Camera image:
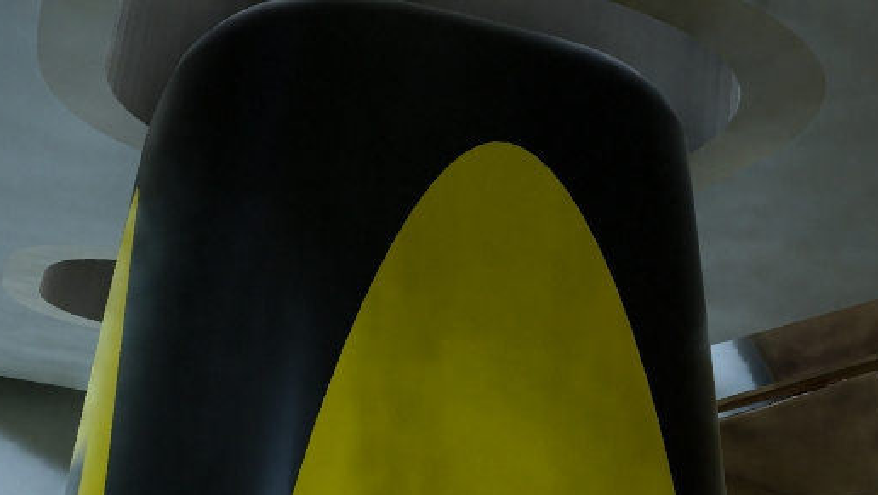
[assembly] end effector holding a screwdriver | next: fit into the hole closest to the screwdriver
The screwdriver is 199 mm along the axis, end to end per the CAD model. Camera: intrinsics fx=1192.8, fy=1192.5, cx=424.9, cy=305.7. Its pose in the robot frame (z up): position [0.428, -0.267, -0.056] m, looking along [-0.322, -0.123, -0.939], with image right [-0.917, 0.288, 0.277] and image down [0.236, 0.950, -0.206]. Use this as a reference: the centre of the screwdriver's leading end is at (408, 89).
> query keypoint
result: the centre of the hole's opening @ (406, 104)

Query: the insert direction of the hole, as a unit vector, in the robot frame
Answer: [-0.42, -0.91, 0.00]
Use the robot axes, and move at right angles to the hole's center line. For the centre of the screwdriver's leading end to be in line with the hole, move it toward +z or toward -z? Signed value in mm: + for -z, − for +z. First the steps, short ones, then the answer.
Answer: Move to the right ≈ 0.0 mm, along [-0.89, 0.41, 0.21]
Move away from the viewer ≈ 2.0 mm, along [-0.19, 0.09, -0.98]
z: 0.0 × 0.21 + 2.0 × -0.98 = -2.0 mm
So: 2.0
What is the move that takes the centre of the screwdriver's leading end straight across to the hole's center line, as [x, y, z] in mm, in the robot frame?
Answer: [-0.4, 0.2, -2.0]
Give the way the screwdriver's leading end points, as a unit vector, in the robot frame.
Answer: [-0.37, -0.93, -0.05]
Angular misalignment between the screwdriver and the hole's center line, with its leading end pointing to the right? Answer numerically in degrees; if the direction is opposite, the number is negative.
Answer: -4
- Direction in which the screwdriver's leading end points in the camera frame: [0.05, -0.96, 0.28]
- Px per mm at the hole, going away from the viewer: 8.7
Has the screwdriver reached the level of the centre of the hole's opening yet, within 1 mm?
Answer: Yes
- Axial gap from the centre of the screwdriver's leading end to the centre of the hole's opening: 0.2 mm
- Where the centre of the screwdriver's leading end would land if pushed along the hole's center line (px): (409, 86)
